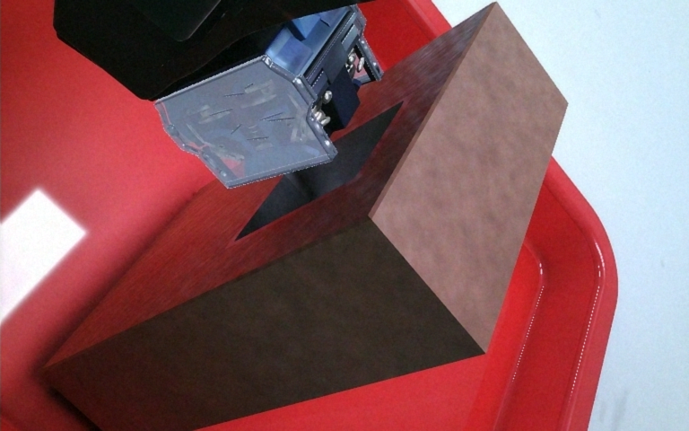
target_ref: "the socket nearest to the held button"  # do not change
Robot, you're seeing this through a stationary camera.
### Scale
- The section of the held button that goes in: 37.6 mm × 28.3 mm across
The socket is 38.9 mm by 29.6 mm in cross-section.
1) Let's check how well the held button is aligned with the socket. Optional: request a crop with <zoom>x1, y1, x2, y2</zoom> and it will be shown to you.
<zoom>120, 0, 460, 340</zoom>
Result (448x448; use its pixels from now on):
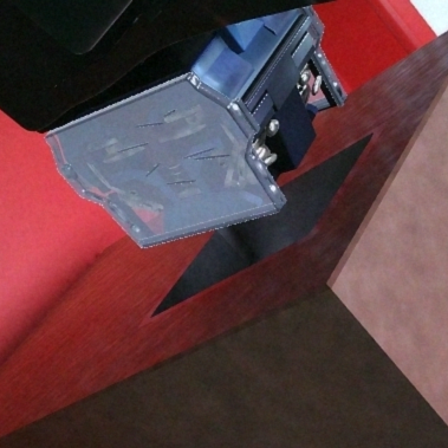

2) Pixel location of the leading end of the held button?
(244,173)

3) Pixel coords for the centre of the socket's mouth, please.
(260,226)

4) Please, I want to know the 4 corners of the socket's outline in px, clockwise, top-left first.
(223,220), (376,130), (309,234), (147,320)

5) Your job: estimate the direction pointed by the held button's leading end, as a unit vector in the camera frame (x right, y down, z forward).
[0.53, 0.70, 0.47]

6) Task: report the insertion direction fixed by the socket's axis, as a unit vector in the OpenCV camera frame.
[0.63, 0.72, 0.29]

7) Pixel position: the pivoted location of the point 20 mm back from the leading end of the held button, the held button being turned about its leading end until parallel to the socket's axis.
(160,75)

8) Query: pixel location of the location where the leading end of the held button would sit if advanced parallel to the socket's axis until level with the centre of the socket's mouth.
(278,214)

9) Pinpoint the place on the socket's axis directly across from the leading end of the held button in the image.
(226,186)

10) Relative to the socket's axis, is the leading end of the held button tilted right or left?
left

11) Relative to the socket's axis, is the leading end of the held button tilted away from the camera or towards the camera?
away

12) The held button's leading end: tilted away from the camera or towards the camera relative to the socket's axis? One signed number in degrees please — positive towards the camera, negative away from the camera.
-11

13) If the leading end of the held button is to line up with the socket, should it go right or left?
left

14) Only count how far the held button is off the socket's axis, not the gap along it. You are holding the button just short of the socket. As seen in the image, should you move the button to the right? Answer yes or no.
No

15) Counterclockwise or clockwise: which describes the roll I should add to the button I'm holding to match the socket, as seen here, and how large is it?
Counterclockwise, 4°.

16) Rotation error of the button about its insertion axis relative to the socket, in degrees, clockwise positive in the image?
+4
